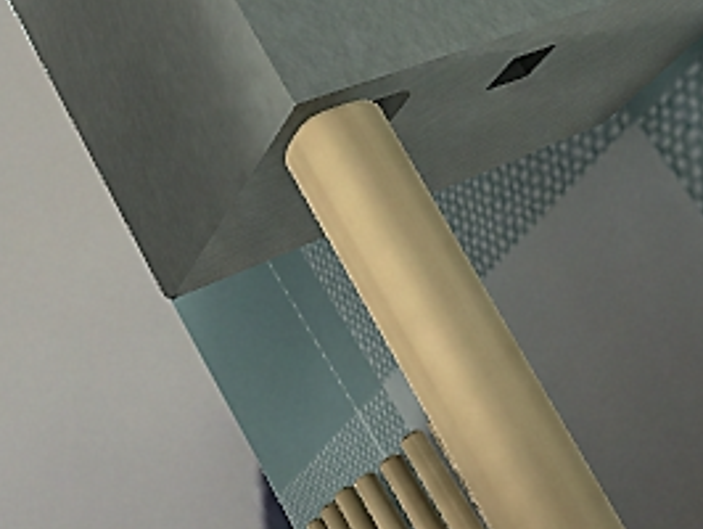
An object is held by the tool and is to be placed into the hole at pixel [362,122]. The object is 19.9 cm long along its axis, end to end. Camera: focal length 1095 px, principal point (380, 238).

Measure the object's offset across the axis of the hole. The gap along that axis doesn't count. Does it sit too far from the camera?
No.
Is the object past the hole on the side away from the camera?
No
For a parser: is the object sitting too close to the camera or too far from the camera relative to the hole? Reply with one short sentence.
It is too close to the camera.
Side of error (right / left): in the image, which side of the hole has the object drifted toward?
Left
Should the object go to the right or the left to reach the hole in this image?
The right
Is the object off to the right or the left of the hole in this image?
The left
